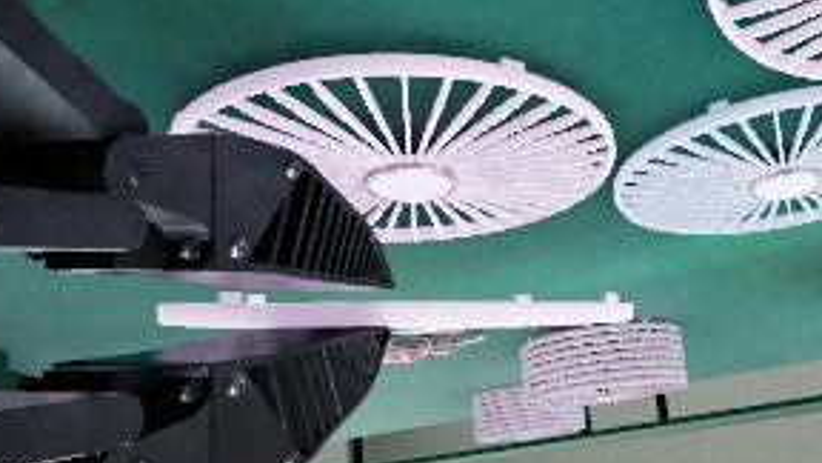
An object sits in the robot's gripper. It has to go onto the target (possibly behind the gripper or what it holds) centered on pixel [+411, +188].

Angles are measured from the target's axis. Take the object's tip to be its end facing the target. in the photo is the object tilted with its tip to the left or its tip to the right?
right
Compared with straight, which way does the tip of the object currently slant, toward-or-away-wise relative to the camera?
Toward the camera
